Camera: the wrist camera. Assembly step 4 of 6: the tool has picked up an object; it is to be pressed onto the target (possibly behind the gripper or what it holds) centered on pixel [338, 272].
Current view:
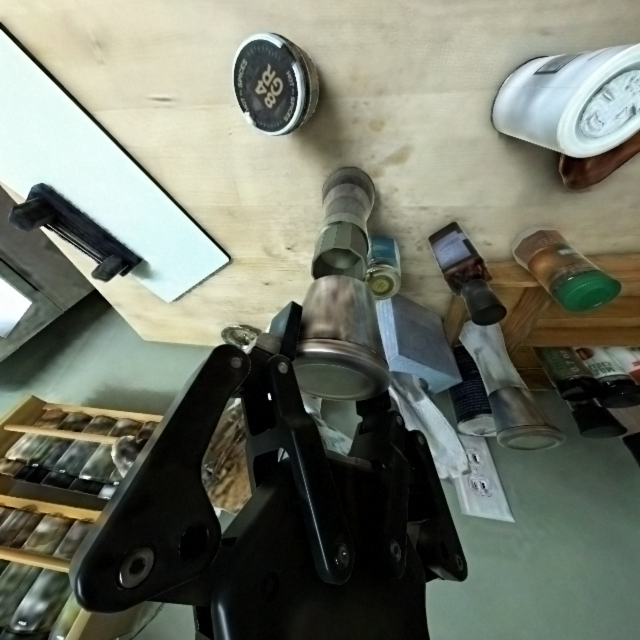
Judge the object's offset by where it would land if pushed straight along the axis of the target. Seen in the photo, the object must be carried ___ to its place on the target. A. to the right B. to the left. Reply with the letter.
B
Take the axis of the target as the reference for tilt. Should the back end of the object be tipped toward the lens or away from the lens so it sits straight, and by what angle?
Toward the lens, 7°
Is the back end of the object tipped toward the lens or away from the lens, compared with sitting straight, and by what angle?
Away from the lens, 7°
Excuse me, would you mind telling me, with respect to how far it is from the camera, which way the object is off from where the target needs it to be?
Too far from the camera
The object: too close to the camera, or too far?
Too far
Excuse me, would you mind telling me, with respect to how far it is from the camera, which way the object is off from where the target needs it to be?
Too far from the camera
